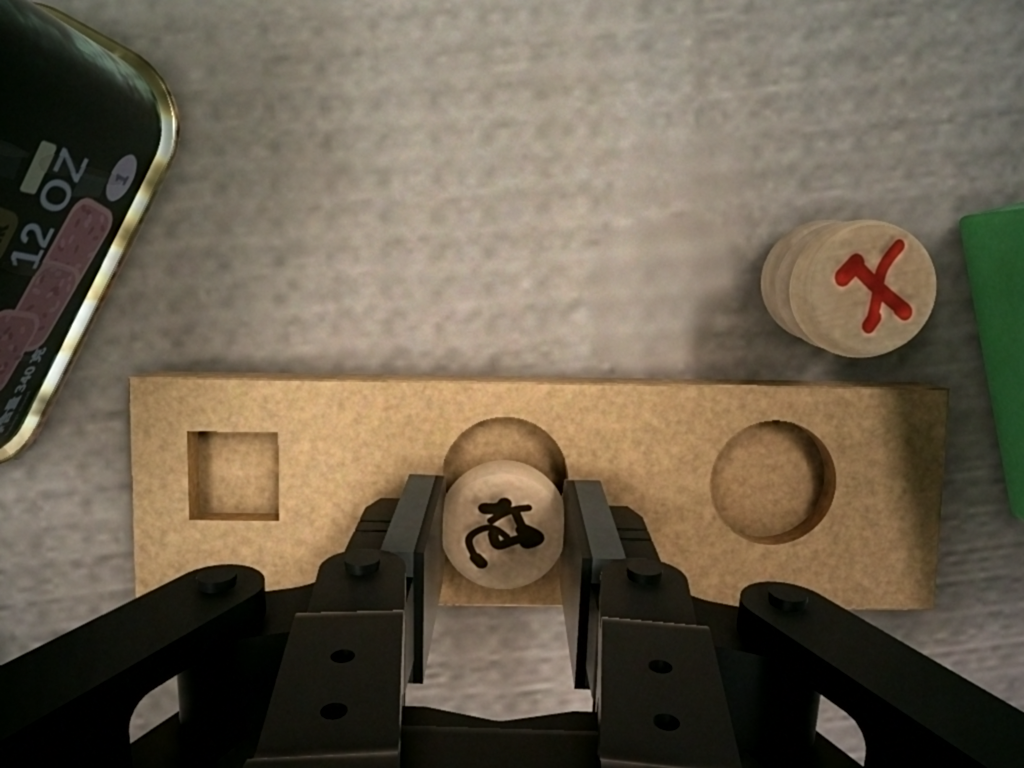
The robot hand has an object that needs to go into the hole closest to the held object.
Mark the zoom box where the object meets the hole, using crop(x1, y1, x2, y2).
crop(280, 310, 660, 690)
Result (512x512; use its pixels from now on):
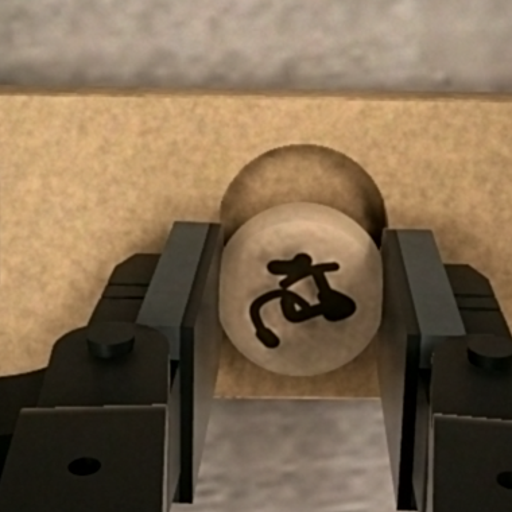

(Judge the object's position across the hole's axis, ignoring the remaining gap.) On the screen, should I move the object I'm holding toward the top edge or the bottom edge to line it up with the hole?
top

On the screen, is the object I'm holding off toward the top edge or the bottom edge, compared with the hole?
bottom

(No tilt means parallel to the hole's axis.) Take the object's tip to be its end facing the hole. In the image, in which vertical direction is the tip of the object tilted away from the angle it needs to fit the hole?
Up

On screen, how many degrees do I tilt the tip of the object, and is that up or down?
8°, down
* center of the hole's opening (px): [302, 228]
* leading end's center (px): [301, 274]
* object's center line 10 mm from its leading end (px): [300, 302]
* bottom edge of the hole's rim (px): [302, 312]
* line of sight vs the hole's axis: 12 degrees
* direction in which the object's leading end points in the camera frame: [0.00, -0.24, 0.97]
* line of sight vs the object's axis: 23 degrees

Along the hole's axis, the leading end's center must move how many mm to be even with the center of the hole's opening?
Can't tell exactly when looking along the axis: probably 0 to 6 mm. A look from the side would settle it.
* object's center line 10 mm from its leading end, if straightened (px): [301, 293]
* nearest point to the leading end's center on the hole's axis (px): [302, 231]
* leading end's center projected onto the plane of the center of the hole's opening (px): [301, 271]
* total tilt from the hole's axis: 8 degrees
